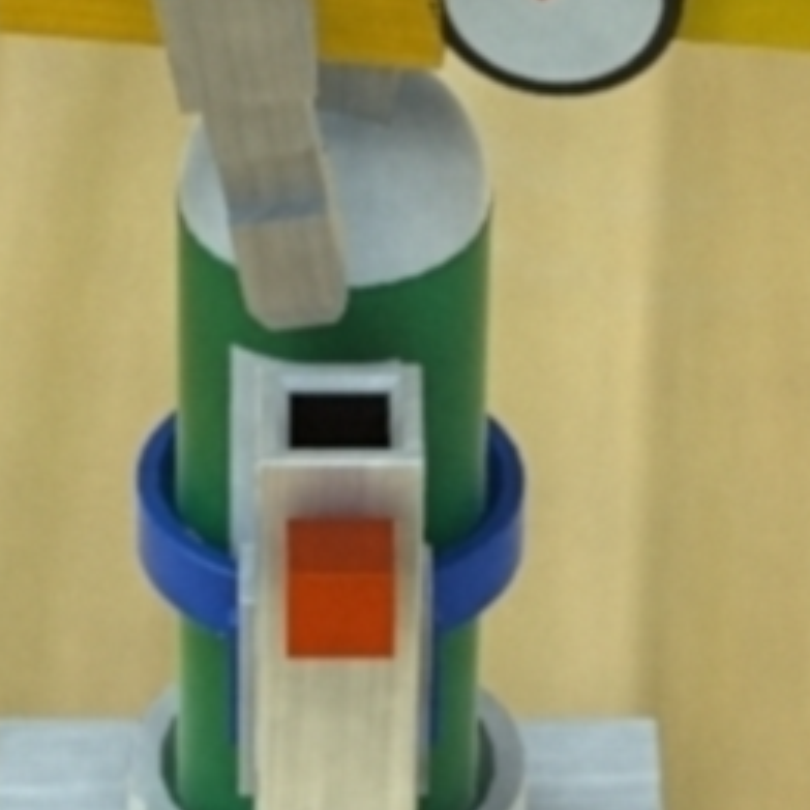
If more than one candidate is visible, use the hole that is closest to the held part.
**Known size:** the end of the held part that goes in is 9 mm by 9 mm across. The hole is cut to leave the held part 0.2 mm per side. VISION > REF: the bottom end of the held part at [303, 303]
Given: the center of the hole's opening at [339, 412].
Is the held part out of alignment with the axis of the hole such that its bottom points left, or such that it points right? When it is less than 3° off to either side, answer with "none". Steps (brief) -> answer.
Bottom at [303, 303]
30 mm back along its center line: [248, 62]
If it were straight, that would be at [306, 26]
The difference has a component of 56.7 px left
At about 11.44 px/mm, that's 56.7 / 11.44 = 5.0 mm
Its top leans asin(5.0 / 30) = 10° that way, so its bottom points right
So: right
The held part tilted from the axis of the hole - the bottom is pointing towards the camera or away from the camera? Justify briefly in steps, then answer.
If it were straight, the held part would be seen about 54° from end-on
It's seen about 46° from end-on
Its top leans 54 - 46 = 8° towards the camera, so its bottom points away from the camera
So: away
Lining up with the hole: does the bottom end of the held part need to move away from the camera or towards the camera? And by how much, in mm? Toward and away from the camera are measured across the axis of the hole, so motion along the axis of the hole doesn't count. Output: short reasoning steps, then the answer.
Bottom at [303, 303], hole at [339, 412]
Gap along the axis ≈ 11.3 mm
Pushed straight in, it lands at [302, 403]
Its miss has a component of 8.5 px away from the camera
Scale that way ≈ 6.64 px/mm
Offset = 8.5 / 6.64 = 1.3 mm
So: 1.3 mm towards
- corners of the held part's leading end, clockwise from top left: [263, 280], [342, 269], [344, 326], [264, 337]
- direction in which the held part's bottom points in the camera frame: [0.17, 0.64, 0.75]
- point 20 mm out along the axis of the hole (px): [342, 233]
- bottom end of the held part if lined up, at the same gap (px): [341, 312]
